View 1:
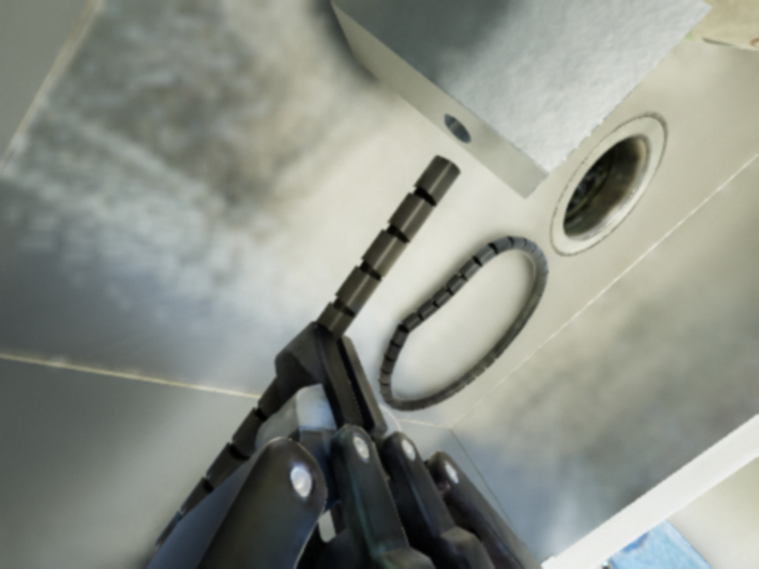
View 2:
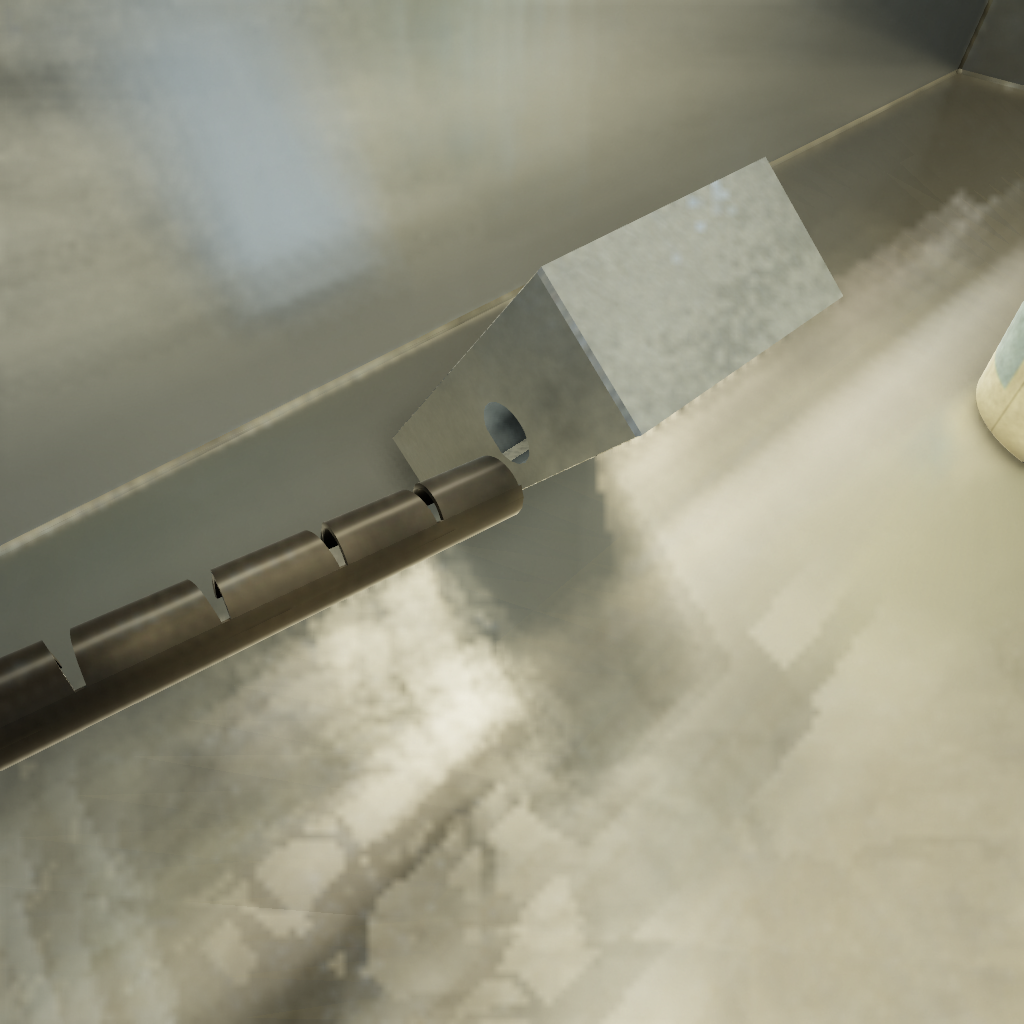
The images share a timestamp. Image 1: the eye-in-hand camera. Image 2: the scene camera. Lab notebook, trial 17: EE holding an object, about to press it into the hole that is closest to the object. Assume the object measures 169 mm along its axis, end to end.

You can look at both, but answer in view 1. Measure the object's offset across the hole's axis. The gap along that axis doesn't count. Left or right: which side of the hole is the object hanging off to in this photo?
right
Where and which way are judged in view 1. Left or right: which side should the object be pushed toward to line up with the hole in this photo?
left
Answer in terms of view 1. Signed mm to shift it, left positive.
5.4 mm
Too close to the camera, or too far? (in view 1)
Too far.
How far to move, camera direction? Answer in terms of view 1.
5.4 mm toward the camera.
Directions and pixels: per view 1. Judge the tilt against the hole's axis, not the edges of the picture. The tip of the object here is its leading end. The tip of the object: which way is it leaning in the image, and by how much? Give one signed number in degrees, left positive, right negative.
6°
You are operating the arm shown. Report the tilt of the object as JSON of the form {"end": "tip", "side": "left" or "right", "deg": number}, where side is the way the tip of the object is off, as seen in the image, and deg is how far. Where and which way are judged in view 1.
{"end": "tip", "side": "left", "deg": 6}
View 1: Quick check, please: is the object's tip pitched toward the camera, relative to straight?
No
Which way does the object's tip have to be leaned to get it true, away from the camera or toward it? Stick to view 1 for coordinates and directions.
Toward
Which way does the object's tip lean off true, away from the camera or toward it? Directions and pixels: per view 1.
Away
